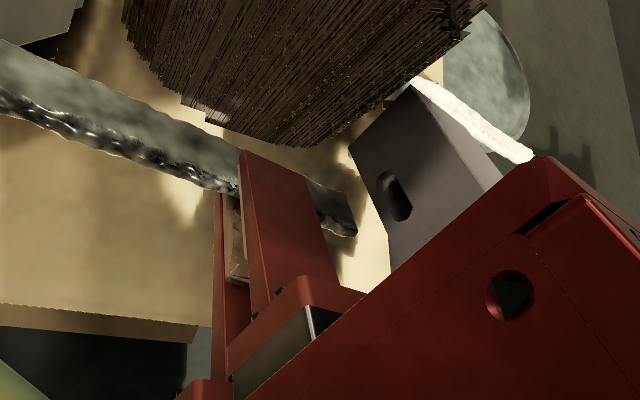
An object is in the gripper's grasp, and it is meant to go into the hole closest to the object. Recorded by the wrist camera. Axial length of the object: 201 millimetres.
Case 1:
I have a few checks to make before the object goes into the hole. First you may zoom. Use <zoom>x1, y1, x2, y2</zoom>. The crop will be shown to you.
<zoom>140, 40, 500, 400</zoom>
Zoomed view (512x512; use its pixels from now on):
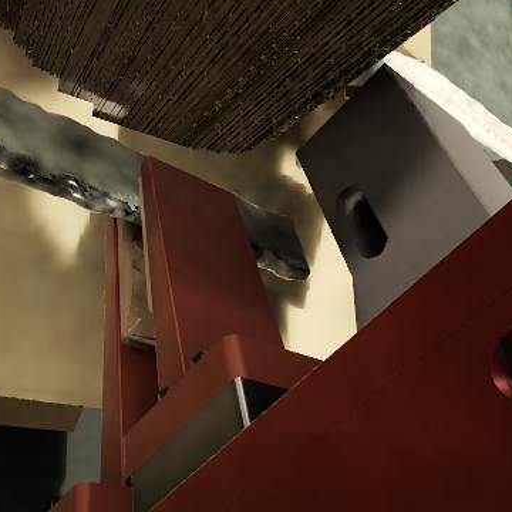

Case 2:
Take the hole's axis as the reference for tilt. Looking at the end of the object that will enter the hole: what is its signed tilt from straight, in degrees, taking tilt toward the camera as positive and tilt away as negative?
6°

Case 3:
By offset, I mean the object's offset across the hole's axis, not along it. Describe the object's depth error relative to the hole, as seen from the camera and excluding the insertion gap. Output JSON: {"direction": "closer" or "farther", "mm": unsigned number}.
{"direction": "farther", "mm": 13}

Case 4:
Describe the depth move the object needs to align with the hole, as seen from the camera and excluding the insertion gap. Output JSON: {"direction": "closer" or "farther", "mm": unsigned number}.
{"direction": "closer", "mm": 13}

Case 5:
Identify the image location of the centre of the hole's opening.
[359, 221]

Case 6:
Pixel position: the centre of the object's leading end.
[298, 251]

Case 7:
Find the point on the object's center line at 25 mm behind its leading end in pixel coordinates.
[224, 221]

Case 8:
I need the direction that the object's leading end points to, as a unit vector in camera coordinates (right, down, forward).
[0.78, 0.33, 0.53]

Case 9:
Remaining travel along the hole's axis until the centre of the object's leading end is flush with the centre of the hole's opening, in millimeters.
3 mm

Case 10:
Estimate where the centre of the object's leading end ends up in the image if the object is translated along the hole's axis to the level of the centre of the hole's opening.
[306, 254]

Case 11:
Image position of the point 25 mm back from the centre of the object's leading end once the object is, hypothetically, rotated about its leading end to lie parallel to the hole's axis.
[229, 224]

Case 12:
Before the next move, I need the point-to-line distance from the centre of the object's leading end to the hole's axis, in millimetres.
19 mm
